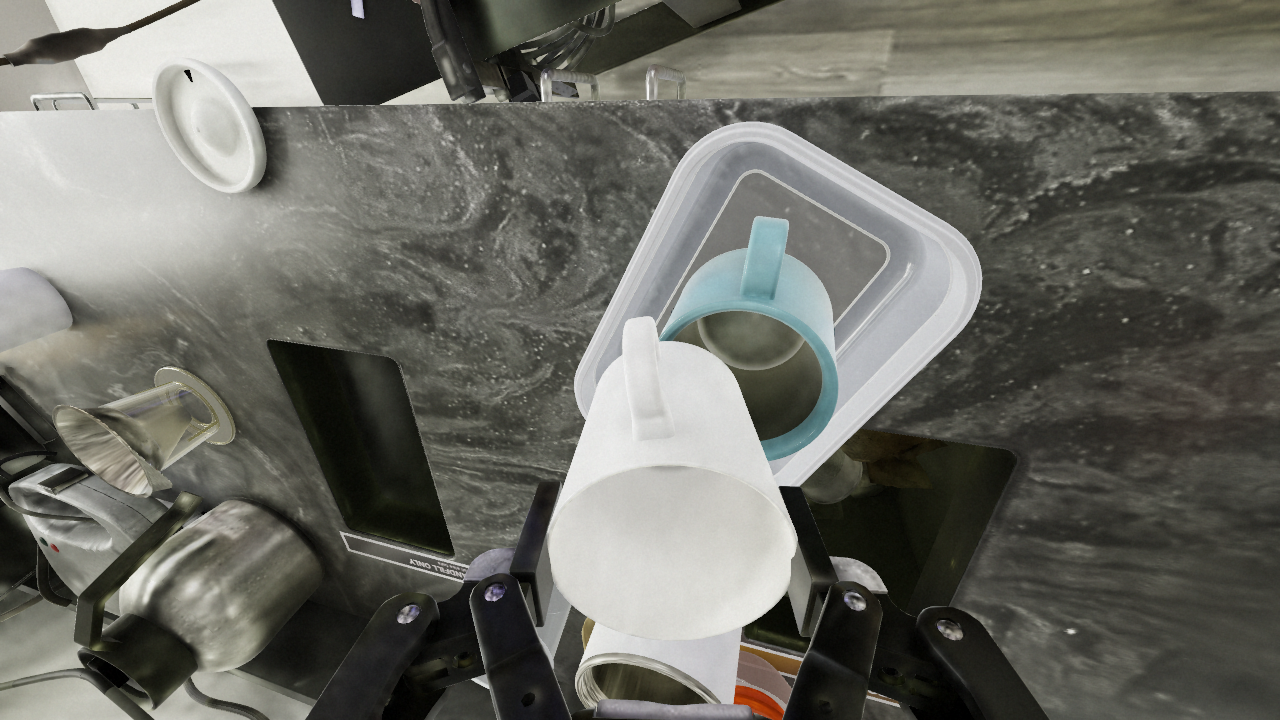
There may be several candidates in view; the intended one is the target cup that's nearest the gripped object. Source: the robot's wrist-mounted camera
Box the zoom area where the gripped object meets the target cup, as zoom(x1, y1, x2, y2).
zoom(420, 220, 870, 670)
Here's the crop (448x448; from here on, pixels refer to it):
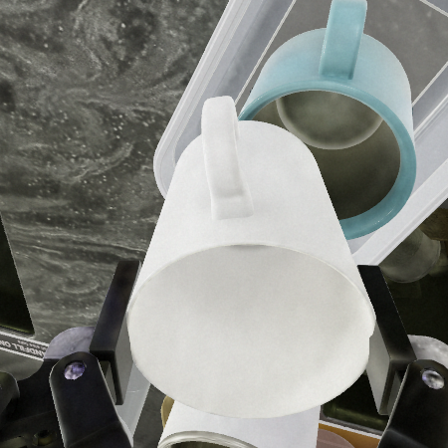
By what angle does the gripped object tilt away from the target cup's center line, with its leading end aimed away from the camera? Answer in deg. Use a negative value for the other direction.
5
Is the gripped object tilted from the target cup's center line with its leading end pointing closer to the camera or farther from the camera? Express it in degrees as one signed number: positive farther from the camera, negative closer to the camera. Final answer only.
5
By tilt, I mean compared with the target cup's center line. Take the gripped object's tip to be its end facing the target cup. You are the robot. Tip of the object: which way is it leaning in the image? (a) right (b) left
b
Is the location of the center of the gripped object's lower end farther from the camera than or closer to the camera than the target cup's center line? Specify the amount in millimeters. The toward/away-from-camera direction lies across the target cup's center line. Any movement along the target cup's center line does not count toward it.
14.5 mm farther
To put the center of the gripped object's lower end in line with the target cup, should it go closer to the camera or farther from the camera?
closer
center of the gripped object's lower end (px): [246, 186]
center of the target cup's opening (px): [315, 169]
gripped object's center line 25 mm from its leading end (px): [247, 220]
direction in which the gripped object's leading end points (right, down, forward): [0.04, -0.45, 0.89]
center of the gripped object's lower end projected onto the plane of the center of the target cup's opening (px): [250, 176]
